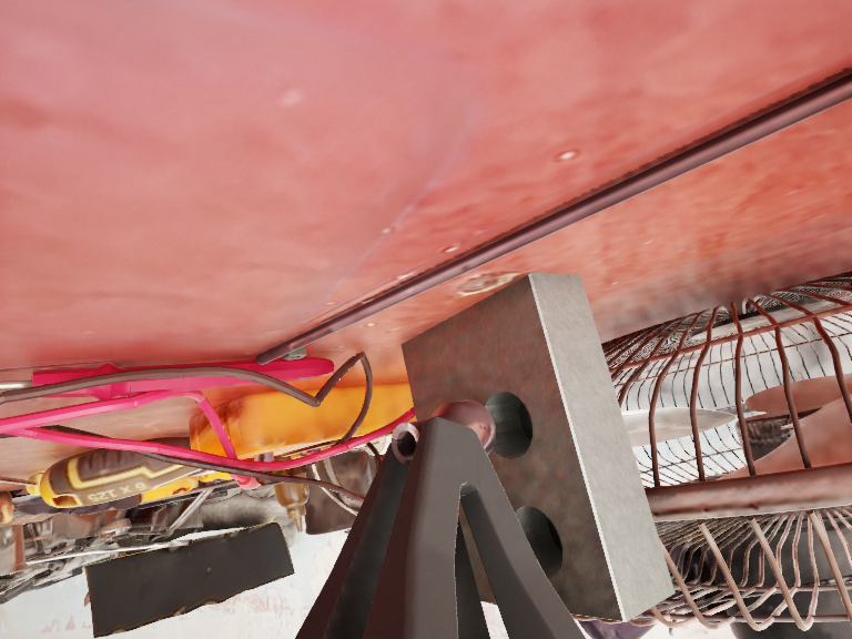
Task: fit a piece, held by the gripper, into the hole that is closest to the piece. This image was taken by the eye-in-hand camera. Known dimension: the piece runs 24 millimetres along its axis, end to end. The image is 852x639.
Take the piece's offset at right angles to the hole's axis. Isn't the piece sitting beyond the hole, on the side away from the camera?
Yes
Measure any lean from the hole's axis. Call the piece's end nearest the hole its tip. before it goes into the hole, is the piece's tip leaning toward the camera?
no
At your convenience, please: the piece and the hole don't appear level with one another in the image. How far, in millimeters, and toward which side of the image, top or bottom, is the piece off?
Toward the top, 1 mm
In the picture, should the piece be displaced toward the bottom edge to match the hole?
Yes
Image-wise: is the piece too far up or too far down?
Too far up
